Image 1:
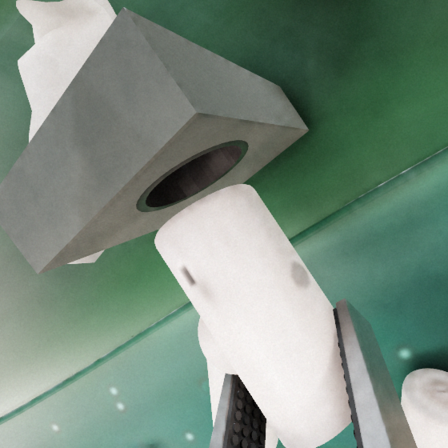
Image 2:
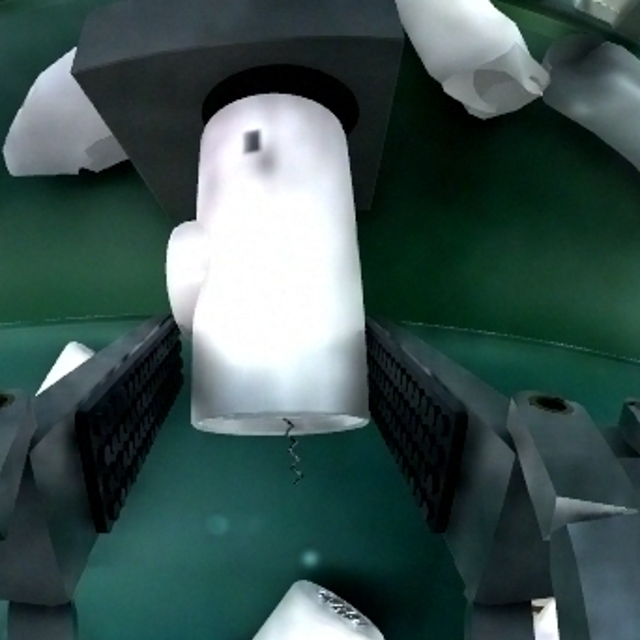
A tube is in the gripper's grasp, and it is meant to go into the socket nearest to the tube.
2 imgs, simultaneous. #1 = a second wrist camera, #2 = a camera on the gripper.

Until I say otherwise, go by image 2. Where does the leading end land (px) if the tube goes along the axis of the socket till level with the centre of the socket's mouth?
(272,104)

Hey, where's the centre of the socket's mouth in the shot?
(280,116)

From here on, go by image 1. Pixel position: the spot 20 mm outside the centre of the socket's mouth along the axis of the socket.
(223,215)

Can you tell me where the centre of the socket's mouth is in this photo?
(197,177)

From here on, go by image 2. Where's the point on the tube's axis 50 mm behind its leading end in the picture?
(277,274)

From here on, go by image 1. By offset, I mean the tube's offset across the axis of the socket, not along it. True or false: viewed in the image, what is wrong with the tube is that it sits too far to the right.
False

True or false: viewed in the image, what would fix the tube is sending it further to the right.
True

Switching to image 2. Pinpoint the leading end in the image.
(273,137)

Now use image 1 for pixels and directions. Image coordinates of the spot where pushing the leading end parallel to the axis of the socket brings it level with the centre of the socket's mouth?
(183,182)

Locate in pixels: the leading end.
(204,211)

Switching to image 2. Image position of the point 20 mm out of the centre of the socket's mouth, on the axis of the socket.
(281,161)

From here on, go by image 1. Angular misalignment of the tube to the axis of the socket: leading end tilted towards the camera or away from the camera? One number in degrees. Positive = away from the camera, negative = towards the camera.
+4.5

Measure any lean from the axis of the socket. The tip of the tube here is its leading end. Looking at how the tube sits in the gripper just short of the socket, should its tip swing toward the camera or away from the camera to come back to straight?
Its tip should swing 4.5° toward the camera.

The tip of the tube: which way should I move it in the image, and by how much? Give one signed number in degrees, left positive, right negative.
2.0°

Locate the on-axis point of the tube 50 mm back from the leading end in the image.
(270,312)

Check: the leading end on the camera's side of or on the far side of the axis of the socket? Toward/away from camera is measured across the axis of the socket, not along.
camera's side

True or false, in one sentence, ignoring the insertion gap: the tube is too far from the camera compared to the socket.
False, it is not too far from the camera.
